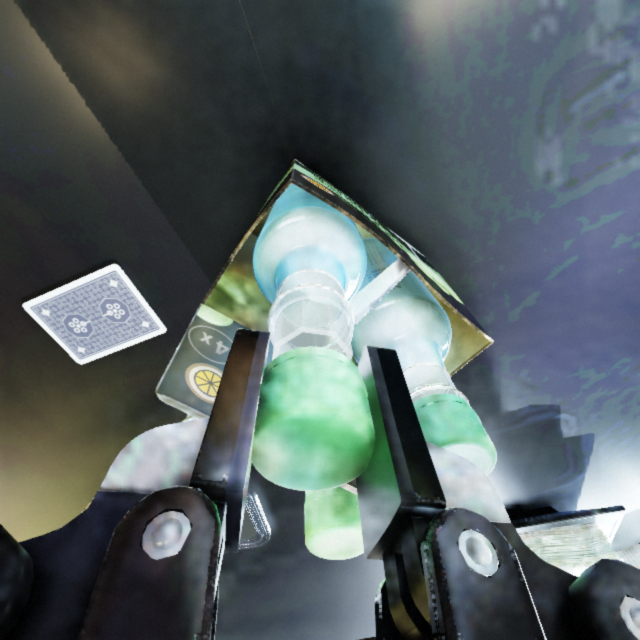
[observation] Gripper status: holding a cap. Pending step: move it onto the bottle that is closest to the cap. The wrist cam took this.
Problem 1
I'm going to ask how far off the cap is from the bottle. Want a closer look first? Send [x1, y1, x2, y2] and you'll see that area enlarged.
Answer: [190, 280, 400, 490]
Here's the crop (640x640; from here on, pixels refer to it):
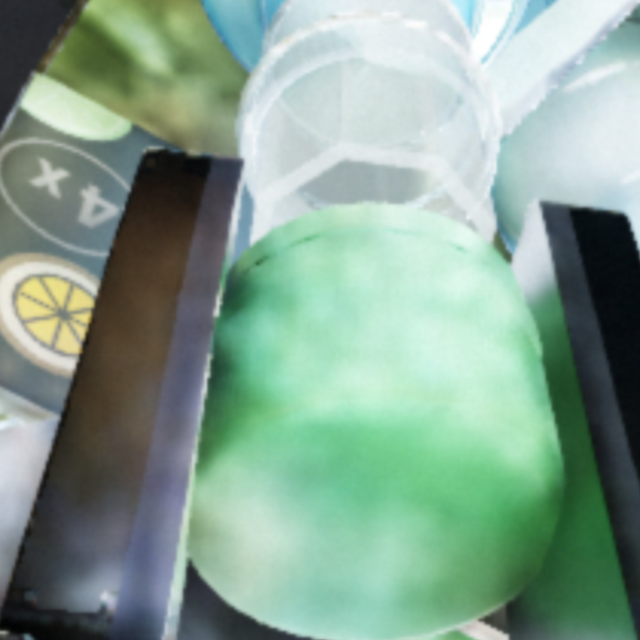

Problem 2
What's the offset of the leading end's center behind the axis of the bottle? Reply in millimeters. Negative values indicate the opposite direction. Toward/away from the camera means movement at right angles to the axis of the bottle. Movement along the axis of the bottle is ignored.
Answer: 4.3

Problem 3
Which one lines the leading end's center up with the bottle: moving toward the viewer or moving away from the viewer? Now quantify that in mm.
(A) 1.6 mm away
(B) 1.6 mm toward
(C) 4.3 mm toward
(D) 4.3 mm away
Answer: C

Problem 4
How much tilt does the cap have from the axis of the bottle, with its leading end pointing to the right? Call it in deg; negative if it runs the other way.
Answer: 0

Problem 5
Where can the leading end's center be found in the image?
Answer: (369, 331)

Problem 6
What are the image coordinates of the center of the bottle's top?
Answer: (370, 249)

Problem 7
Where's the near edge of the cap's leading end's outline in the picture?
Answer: (368, 200)

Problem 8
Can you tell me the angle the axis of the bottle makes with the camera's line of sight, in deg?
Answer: 37°

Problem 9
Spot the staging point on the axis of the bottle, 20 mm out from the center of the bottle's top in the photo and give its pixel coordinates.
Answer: (372, 440)

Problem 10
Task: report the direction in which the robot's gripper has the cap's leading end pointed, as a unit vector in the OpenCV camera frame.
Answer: [-0.03, -0.50, 0.86]

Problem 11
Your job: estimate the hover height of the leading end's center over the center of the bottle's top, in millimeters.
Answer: 4.9 mm

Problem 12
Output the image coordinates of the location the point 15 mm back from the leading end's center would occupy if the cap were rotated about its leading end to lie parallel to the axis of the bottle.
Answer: (371, 485)

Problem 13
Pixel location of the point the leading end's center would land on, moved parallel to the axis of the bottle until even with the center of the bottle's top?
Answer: (369, 290)

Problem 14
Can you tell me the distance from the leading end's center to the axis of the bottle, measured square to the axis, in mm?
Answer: 4.3 mm
